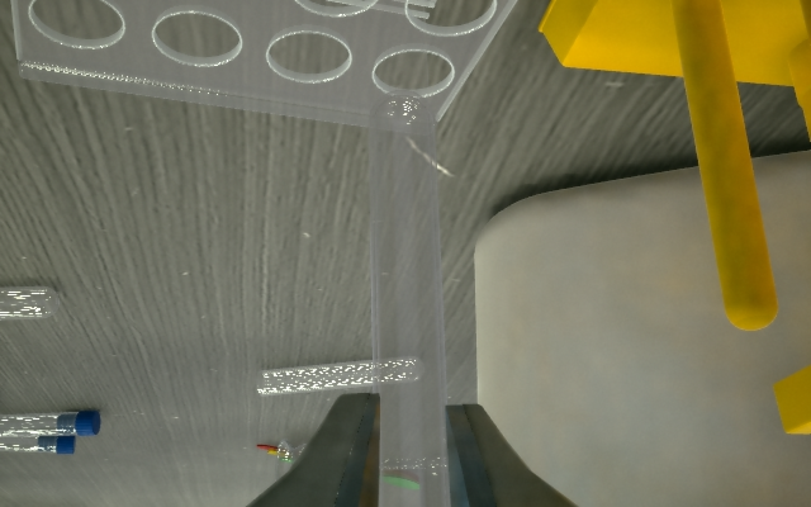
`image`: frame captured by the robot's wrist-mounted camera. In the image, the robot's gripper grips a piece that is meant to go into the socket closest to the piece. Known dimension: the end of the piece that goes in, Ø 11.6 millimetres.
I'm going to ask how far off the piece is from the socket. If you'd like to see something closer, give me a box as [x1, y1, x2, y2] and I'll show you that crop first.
[270, 0, 590, 320]
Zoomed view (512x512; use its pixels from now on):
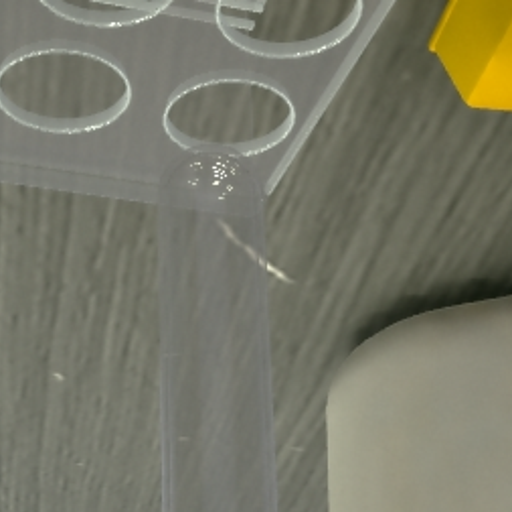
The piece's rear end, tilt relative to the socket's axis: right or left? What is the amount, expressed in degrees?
0°
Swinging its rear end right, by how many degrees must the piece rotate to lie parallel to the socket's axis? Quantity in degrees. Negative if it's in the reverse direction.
0
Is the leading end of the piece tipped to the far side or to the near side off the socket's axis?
near side
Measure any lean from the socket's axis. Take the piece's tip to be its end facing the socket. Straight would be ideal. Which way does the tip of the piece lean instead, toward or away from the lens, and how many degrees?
Toward the lens, 10°
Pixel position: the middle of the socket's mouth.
[229, 121]
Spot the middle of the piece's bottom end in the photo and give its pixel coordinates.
[209, 148]
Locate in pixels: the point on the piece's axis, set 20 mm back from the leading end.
[214, 324]
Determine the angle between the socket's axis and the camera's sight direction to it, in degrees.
55
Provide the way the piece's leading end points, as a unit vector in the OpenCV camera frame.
[-0.03, -0.97, 0.24]
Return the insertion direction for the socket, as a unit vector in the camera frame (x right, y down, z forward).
[-0.03, -0.91, 0.41]
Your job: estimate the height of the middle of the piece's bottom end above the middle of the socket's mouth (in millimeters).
3.4
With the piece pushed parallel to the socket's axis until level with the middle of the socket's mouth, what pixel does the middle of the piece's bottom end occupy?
[208, 122]
